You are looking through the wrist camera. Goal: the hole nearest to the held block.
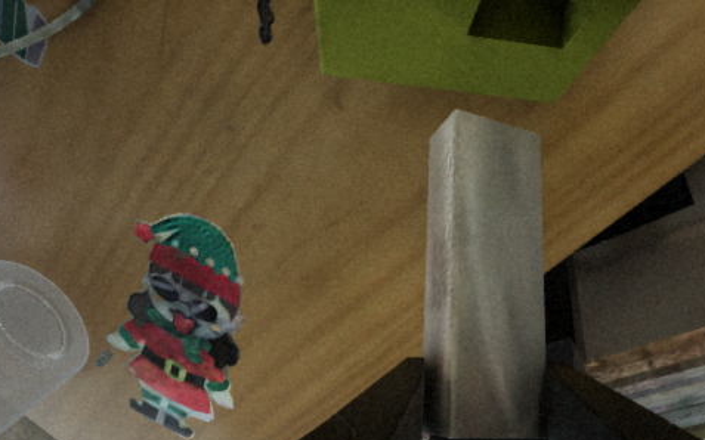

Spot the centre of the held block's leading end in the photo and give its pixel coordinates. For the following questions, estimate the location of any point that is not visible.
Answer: (484, 135)
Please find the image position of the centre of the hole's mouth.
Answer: (527, 20)
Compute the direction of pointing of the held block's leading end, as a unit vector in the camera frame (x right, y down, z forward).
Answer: [0.03, -0.97, 0.23]
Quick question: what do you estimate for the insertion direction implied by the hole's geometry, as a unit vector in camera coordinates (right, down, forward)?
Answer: [0.03, -0.99, 0.12]
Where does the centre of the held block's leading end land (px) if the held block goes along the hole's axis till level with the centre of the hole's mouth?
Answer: (486, 38)
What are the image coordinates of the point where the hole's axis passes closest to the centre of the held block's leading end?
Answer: (527, 123)
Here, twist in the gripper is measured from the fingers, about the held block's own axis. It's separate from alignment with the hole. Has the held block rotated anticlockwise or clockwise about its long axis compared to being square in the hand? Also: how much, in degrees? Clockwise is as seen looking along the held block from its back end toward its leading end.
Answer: Clockwise, 25.1°
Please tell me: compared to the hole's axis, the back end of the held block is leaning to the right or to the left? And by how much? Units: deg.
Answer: Right, 1.0°
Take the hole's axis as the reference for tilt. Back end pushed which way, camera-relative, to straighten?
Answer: Away from the camera.
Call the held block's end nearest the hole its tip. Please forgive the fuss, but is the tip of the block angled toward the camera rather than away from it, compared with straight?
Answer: No
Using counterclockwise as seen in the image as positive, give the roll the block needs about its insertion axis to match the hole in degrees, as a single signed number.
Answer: 14.4
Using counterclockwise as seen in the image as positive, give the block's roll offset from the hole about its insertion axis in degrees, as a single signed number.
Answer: -14.4
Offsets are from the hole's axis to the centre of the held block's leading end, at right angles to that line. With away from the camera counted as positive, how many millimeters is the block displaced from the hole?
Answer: 5.7 mm
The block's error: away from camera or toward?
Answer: Away from the camera.
